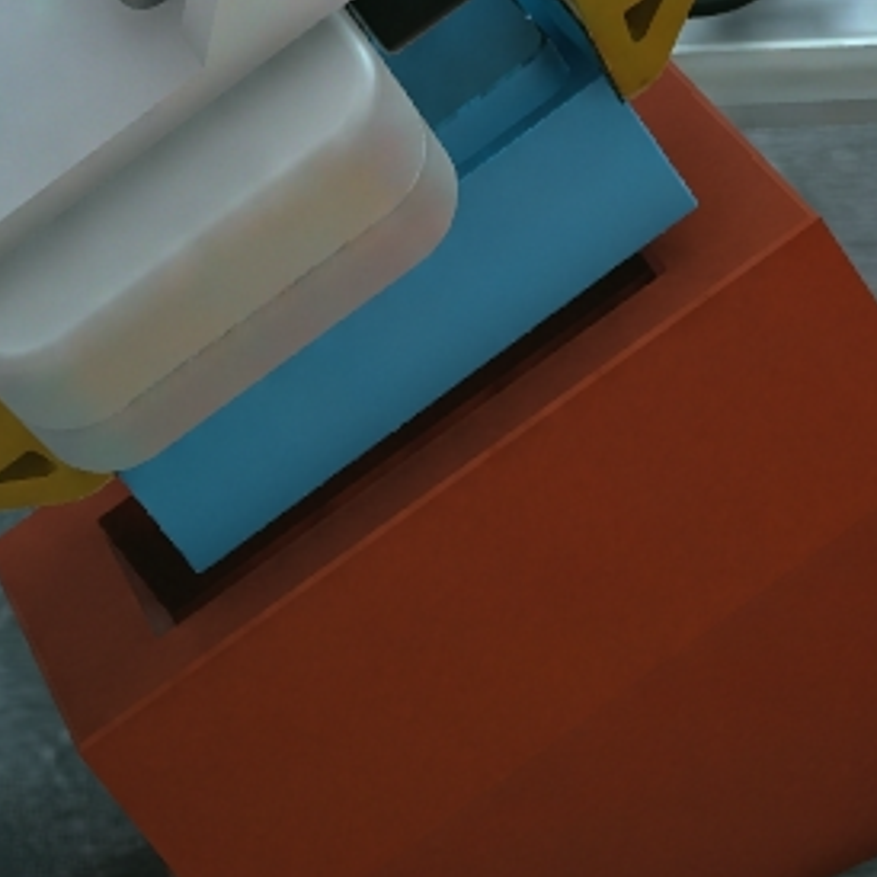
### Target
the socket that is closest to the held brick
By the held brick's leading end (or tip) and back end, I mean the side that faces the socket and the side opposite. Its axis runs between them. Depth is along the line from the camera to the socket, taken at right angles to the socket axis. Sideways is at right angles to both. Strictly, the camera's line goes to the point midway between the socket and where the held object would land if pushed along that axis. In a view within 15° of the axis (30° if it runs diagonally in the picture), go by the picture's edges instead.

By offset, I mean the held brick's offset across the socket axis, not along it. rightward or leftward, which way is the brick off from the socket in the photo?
rightward
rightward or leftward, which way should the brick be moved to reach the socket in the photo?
leftward
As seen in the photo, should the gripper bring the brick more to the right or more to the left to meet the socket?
It should bring it more to the left.
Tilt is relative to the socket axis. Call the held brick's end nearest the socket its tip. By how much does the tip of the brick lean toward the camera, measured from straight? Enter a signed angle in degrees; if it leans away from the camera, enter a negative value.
-5°
